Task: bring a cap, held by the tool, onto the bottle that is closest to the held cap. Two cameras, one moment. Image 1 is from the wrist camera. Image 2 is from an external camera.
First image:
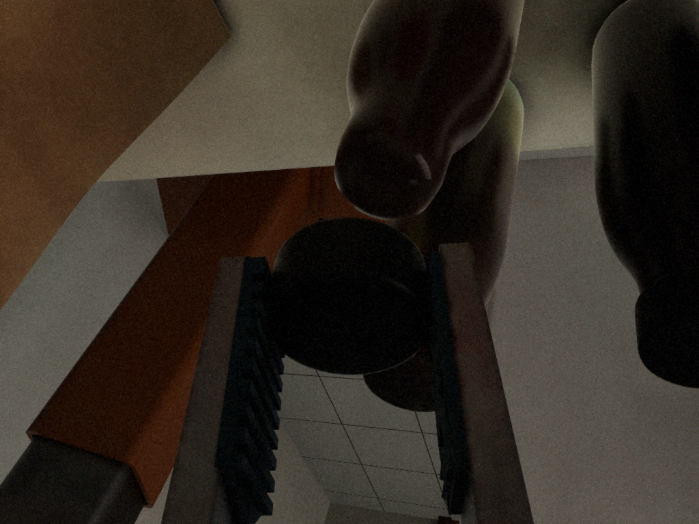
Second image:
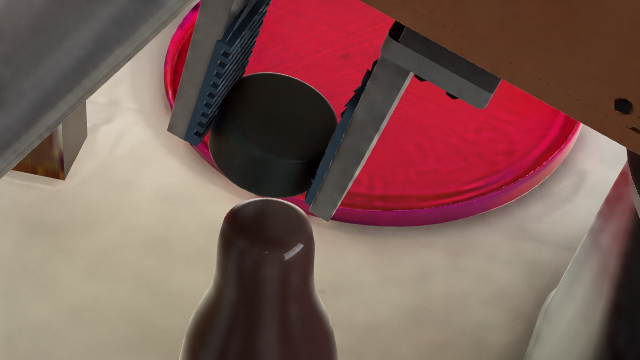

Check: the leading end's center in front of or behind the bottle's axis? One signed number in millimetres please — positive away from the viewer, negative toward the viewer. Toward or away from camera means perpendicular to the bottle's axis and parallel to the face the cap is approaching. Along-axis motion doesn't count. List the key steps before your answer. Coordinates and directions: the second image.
The second image: leading end at (266, 153), bottle at (267, 222)
The first image: leading end at (350, 273), bottle at (381, 185)
Let g be the gap along the axis, d the offset away from the second image's camera, and s the offset to the right in the second image
s ≈ -1.4 mm
In the second image it looks 18.0 mm out along the axis: 0.73 g + 0.68 d = 18.0
In the first image it looks 19.1 mm out along the axis: 0.63 g - 0.58 d - 0.52 s = 19.1
Solving: g = 26.9 mm, d = -2.4 mm
Answer: -2.4
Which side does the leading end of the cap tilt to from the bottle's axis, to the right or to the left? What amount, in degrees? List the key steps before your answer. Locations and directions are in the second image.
Leading end at (266, 153)
10 mm back along its center line: (276, 127)
If it were straight, that would be at (267, 123)
The difference has a component of 8.4 px to the right
At about 3.87 px/mm, that's 8.4 / 3.87 = 2.2 mm
Its rear end leans asin(2.2 / 10) = 13° that way, so its leading end points to the left
Answer: Left, 13°
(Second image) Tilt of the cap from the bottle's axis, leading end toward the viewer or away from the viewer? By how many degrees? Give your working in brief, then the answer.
Leading end at (266, 153)
10 mm back along its center line: (276, 127)
If it were straight, that would be at (267, 123)
The difference has a component of 2.5 px toward the viewer
At about 2.47 px/mm, that's 2.5 / 2.47 = 1.0 mm
Its rear end leans asin(1.0 / 10) = 6° that way, so its leading end points away from the viewer
Answer: Away, 6°
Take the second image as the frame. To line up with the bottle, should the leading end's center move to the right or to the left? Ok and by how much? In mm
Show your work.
Leading end at (266, 153), bottle at (267, 222)
Gap along the axis ≈ 26.9 mm
Pushed straight on, it lands at (262, 227)
Its miss has a component of 5.0 px to the left
Scale that way ≈ 3.65 px/mm
Offset = 5.0 / 3.65 = 1.4 mm
Answer: Right, 1.4 mm
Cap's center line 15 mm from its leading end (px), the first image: (347, 330)
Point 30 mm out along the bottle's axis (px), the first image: (346, 274)
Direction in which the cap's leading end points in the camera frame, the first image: [0.03, -0.70, 0.71]
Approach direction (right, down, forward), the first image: [0.27, -0.68, 0.68]
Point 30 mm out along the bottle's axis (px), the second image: (272, 138)
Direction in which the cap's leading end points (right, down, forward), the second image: [-0.28, 0.65, 0.71]
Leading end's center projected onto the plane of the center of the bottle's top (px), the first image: (380, 194)
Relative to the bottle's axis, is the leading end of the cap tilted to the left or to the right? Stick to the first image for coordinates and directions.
Left
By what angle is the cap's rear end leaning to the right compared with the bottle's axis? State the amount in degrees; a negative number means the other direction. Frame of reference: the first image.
13
